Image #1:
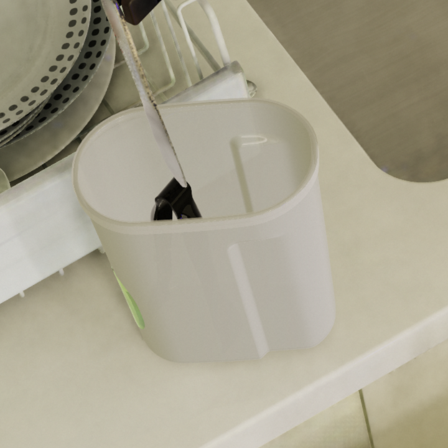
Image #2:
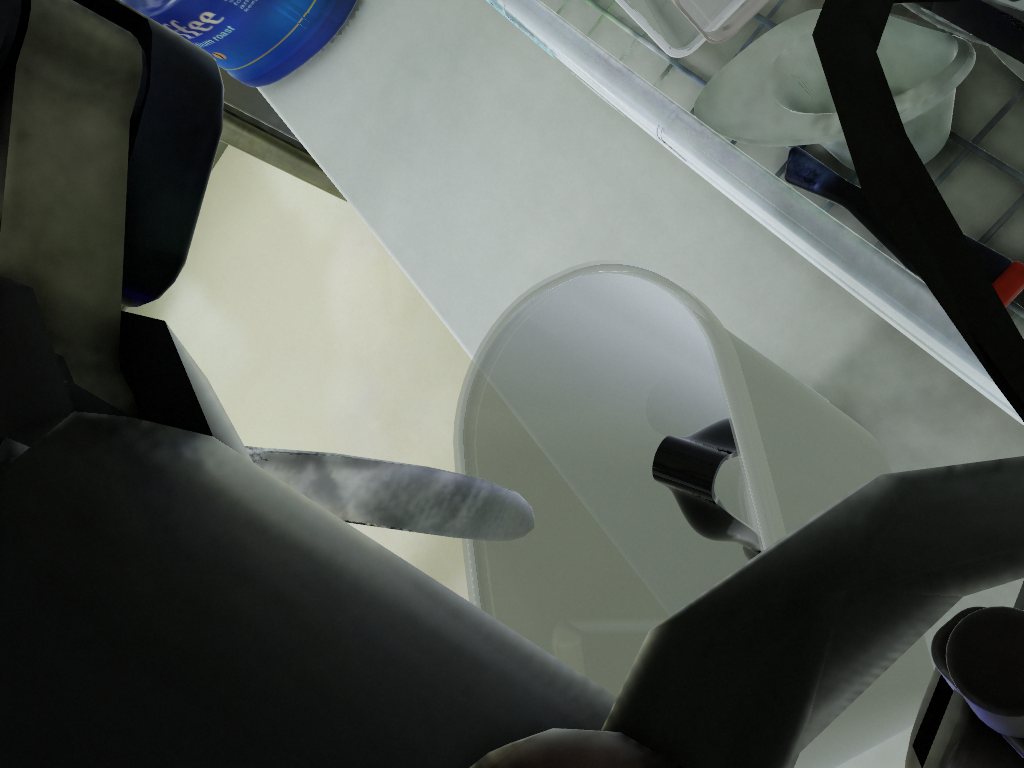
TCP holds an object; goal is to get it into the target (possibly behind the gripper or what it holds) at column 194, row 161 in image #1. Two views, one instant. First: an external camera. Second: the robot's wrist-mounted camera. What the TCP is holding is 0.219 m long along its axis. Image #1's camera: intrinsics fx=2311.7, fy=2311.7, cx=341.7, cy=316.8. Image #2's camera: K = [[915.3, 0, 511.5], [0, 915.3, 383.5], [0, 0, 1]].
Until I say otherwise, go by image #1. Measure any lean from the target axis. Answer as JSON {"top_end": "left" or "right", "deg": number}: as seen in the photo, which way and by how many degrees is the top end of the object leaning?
{"top_end": "left", "deg": 3}
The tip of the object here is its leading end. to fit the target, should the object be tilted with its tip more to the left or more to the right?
left
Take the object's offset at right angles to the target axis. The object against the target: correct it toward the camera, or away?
away
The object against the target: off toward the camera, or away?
toward the camera
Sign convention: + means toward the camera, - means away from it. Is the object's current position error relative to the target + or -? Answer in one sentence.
The error is +.
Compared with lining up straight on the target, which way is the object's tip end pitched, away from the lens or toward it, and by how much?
Away from the lens, 4°
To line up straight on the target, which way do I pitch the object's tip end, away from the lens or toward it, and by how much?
Toward the lens, 4°
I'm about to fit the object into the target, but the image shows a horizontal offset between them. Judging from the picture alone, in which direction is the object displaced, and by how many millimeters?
Left, 11.8 mm.
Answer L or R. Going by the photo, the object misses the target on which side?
L
